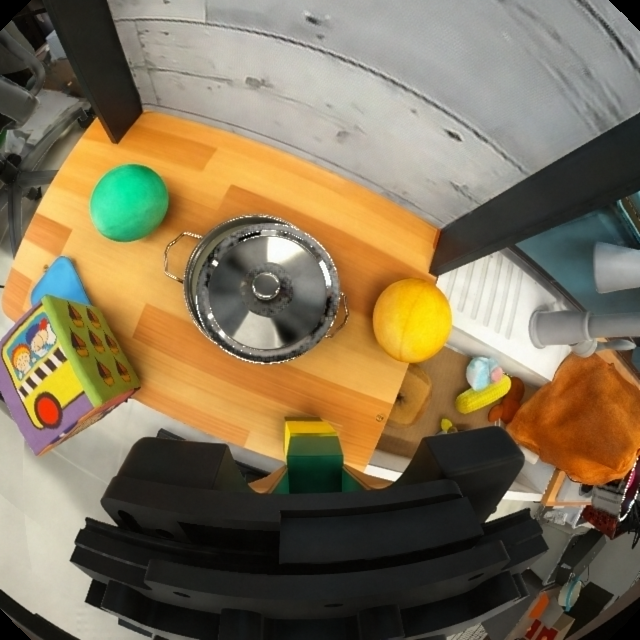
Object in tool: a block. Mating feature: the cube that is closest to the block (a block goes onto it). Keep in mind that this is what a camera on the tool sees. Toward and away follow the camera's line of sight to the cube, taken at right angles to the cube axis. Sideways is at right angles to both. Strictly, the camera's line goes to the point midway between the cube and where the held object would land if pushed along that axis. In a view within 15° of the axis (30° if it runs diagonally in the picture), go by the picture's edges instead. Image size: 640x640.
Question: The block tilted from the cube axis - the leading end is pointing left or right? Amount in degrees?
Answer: 9 deg right

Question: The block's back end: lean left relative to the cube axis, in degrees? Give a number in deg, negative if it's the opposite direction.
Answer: 9

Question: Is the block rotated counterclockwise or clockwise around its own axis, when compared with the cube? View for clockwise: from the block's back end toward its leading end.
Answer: Counterclockwise

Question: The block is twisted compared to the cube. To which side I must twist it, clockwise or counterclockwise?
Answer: Clockwise

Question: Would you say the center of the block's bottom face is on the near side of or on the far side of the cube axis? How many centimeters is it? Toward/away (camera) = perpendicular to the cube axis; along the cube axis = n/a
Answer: 0.01 cm to the near side
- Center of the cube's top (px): (312, 455)
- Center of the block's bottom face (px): (314, 457)
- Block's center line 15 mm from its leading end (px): (314, 468)
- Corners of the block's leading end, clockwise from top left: (289, 435), (338, 435), (337, 477), (290, 477)
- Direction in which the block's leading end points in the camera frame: [-0.04, 0.02, 1.00]
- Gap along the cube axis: 0.43 cm
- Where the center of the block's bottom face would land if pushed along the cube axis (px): (312, 454)
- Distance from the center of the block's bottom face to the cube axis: 0.01 cm
